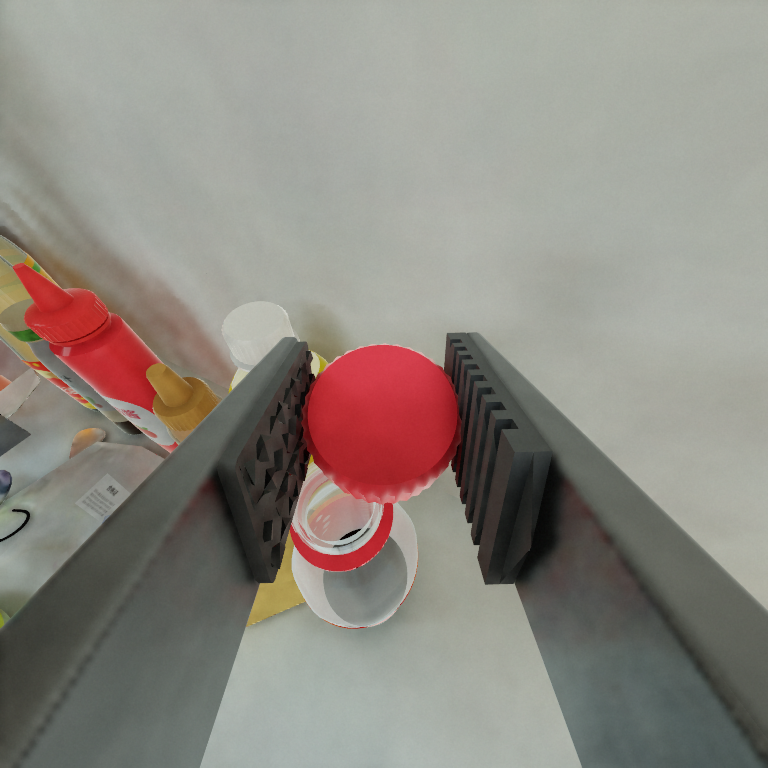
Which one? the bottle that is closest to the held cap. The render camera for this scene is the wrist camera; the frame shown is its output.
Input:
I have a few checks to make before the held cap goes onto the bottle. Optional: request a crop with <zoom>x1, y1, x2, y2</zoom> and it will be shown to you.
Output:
<zoom>260, 300, 530, 570</zoom>
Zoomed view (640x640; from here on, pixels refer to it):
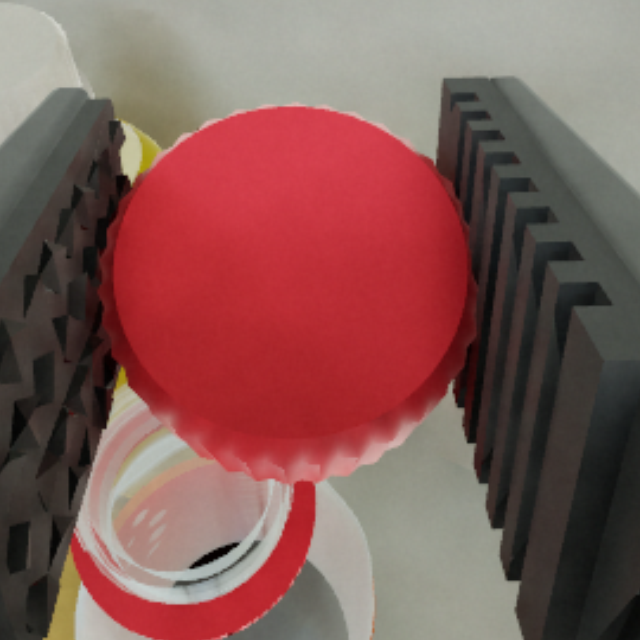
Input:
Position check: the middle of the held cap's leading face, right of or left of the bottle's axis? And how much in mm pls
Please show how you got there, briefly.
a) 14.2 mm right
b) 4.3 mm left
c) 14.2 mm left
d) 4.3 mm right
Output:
Lower end at (292, 317), bottle at (179, 465)
Gap along the axis ≈ 22.8 mm
Pushed straight on, it lands at (293, 408)
Its miss has a component of 122.0 px right
Scale that way ≈ 8.57 px/mm
Offset = 122.0 / 8.57 = 14.2 mm
Answer: a
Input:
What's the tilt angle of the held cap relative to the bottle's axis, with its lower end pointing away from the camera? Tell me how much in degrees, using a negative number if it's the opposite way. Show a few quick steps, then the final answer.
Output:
If it were straight, the held cap would be seen about 28° from end-on
It's seen about 17° from end-on
Its top leans 28 - 17 = 11° towards the camera, so its lower end points away from the camera
Answer: +11
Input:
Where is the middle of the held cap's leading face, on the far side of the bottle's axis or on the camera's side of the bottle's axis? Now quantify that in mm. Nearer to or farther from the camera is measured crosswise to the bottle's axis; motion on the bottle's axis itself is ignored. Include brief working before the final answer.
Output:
Lower end at (292, 317), bottle at (179, 465)
Gap along the axis ≈ 22.8 mm
Pushed straight on, it lands at (293, 408)
Its miss has a component of 32.3 px away from the camera
Scale that way ≈ 8.32 px/mm
Offset = 32.3 / 8.32 = 3.9 mm
Answer: Far side, 3.9 mm
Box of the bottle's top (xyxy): [69, 364, 288, 587]
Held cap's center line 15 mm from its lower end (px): (290, 261)
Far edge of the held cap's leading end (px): (261, 180)
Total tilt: 11°
